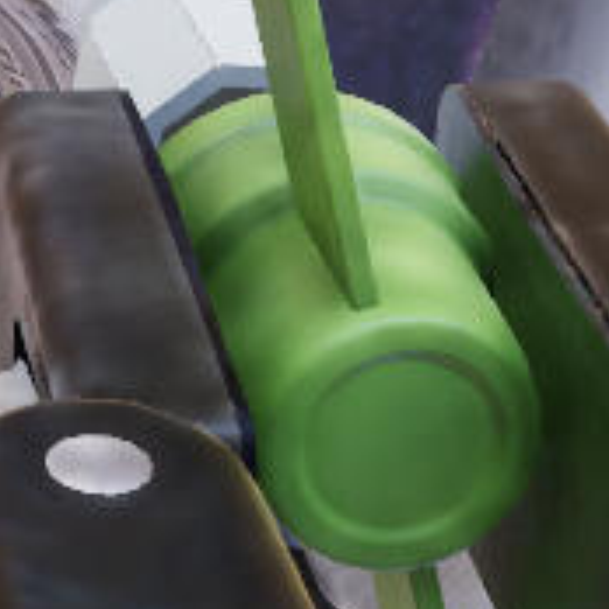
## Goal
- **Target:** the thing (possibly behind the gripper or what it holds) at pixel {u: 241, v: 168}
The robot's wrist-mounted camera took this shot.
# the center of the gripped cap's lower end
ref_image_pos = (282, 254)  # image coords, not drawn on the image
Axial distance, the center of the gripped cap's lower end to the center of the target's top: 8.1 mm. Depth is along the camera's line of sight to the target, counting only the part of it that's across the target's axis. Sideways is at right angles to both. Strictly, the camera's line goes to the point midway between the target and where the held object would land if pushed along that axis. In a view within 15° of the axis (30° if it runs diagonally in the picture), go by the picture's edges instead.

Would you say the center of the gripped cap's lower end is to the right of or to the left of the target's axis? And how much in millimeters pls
0.4 mm left

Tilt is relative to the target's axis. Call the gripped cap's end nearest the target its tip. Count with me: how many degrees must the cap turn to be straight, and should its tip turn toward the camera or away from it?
4 degrees, toward the camera.

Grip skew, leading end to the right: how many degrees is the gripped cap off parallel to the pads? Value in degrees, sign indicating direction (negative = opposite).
-5

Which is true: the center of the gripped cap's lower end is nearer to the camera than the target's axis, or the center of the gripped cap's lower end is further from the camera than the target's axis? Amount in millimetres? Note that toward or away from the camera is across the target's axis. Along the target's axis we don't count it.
0.4 mm further

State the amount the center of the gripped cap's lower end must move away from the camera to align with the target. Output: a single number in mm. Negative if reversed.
-0.4
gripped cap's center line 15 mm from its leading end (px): (373, 397)
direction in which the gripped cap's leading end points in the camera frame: [-0.07, -0.33, 0.94]
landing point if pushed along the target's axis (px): (237, 177)
